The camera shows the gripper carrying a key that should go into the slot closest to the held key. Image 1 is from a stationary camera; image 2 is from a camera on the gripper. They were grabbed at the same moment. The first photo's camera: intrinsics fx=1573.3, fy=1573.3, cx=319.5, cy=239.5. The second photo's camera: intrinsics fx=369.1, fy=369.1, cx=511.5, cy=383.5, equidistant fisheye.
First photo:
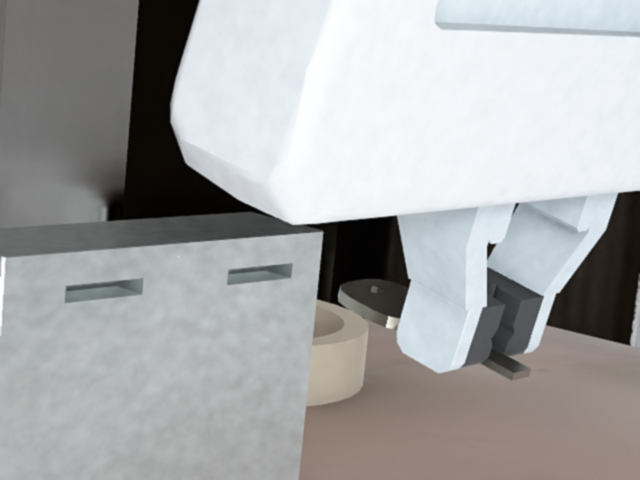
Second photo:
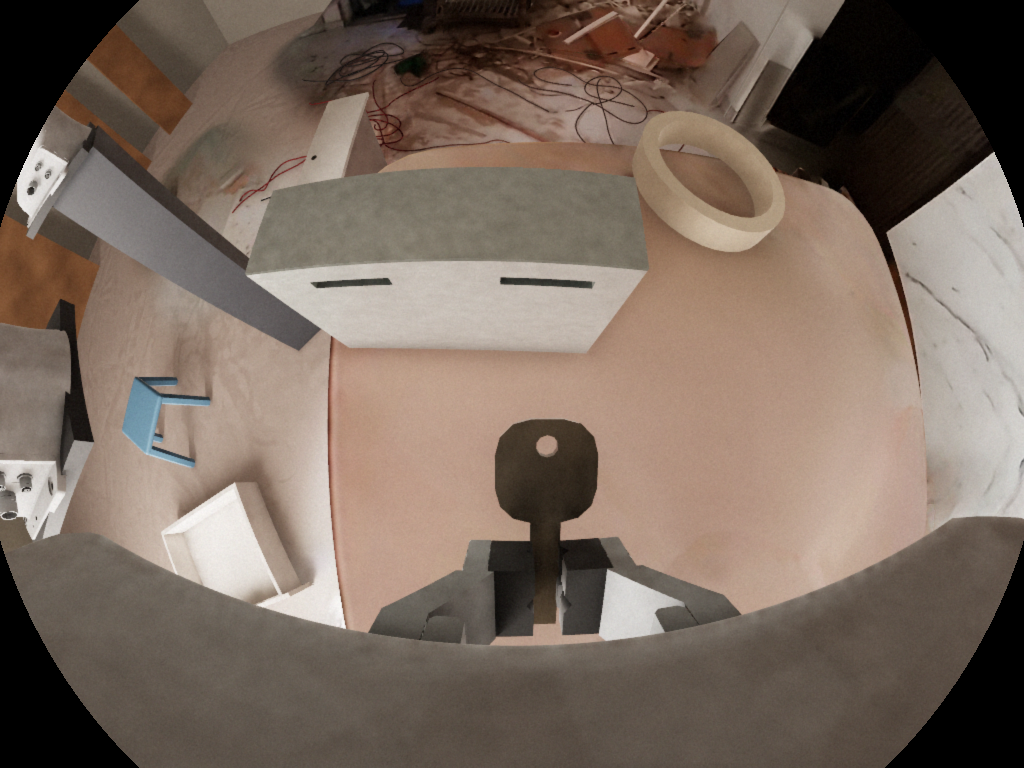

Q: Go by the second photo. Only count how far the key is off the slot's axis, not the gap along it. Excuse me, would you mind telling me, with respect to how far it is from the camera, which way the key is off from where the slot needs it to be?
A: Too near the camera

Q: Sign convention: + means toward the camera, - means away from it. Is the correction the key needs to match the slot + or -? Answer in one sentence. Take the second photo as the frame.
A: The correction is -.

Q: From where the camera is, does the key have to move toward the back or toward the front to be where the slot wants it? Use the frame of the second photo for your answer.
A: back

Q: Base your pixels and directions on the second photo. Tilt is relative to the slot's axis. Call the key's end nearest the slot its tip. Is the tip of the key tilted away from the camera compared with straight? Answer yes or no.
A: no

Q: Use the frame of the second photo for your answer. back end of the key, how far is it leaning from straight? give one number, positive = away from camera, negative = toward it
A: +11°

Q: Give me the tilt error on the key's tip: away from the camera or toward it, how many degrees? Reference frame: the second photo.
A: Toward the camera, 11°
